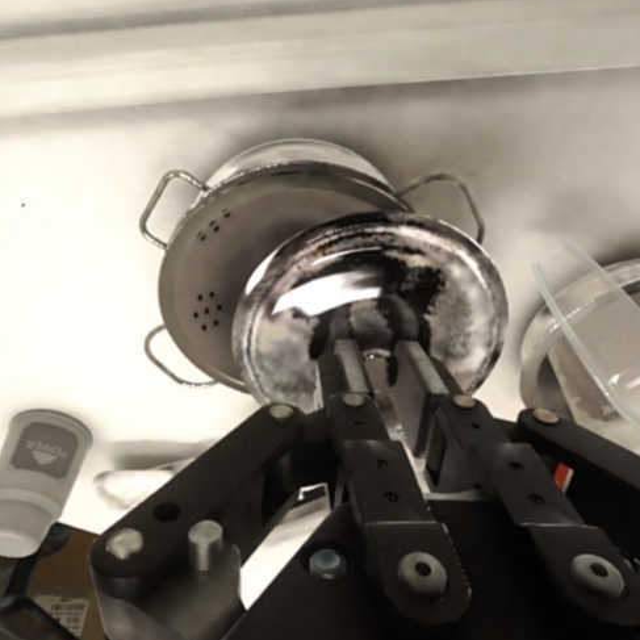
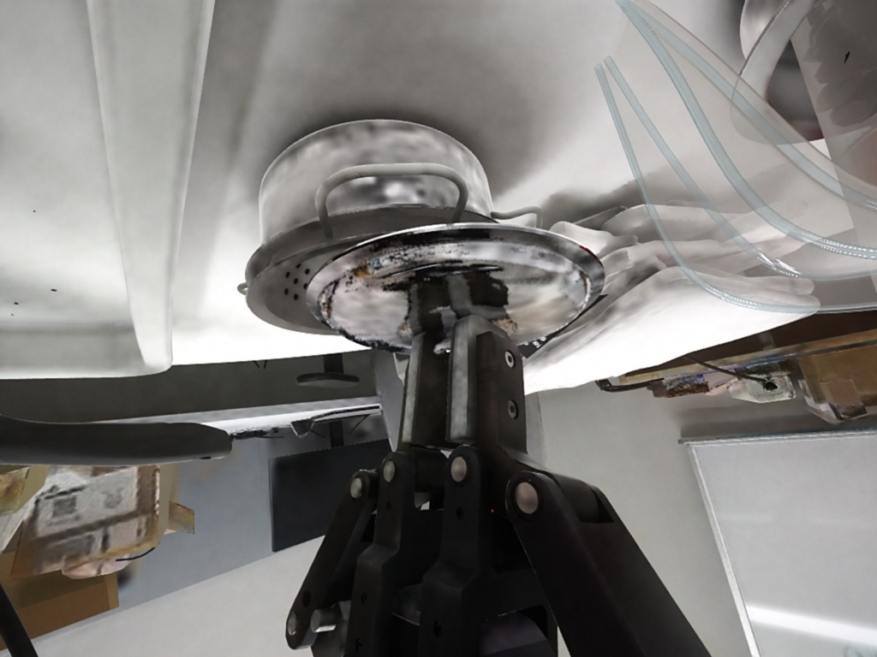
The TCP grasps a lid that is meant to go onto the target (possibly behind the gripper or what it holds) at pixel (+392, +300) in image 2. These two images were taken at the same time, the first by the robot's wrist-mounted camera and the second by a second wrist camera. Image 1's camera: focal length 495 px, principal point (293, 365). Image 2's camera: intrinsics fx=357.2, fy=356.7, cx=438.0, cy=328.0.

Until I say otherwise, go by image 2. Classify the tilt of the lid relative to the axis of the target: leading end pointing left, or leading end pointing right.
right
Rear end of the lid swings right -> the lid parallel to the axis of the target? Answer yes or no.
yes
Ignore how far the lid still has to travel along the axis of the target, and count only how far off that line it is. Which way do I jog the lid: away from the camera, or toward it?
away
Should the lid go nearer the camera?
No
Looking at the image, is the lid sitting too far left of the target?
No
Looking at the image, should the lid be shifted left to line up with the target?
Yes
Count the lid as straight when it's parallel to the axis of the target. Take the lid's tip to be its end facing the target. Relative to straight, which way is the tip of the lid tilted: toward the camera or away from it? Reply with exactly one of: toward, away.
away
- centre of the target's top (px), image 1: (299, 309)
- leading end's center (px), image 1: (368, 343)
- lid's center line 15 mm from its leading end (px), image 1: (374, 368)
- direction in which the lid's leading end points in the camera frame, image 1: [-0.02, -0.60, 0.80]
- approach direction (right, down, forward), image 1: [-0.03, -0.70, 0.71]
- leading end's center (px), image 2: (453, 306)
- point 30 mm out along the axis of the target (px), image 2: (402, 377)
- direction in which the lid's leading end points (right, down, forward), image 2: [-0.05, -0.95, 0.32]
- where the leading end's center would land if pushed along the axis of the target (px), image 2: (449, 279)
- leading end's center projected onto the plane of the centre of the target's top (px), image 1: (364, 325)
